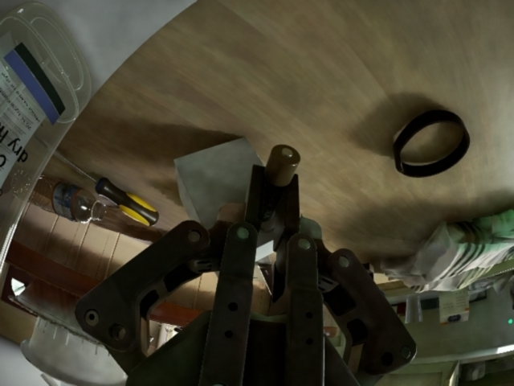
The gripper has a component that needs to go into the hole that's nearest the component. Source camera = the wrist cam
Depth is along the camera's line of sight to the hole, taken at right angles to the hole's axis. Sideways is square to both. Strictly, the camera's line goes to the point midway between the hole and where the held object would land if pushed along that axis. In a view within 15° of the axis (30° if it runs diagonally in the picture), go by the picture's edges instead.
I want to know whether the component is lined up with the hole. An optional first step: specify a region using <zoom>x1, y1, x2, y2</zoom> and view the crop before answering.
<zoom>210, 160, 310, 260</zoom>
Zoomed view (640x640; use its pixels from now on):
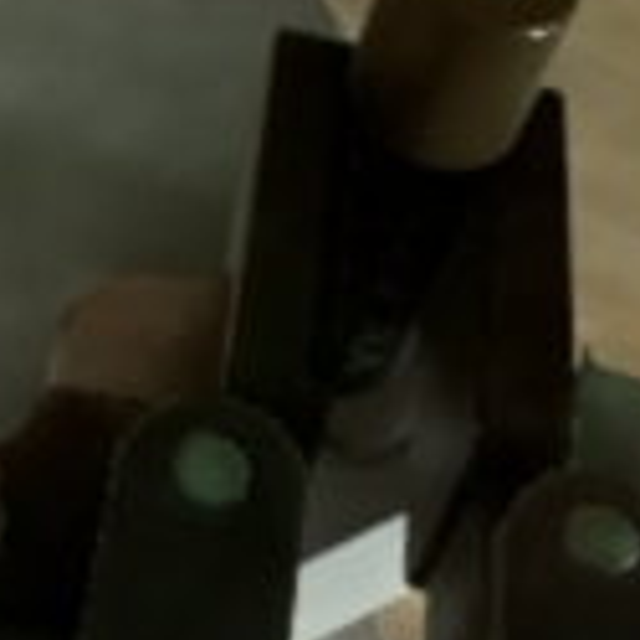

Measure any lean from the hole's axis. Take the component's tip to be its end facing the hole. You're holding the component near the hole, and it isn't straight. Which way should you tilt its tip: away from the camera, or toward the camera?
away
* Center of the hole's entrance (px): (348, 375)
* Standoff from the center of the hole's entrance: 1 mm

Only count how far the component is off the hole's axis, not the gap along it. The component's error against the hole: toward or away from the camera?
Away

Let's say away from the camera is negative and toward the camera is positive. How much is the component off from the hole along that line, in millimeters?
-2 mm
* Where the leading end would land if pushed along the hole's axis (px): (329, 346)
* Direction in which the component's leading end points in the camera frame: [-0.22, 0.61, 0.76]
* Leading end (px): (332, 339)
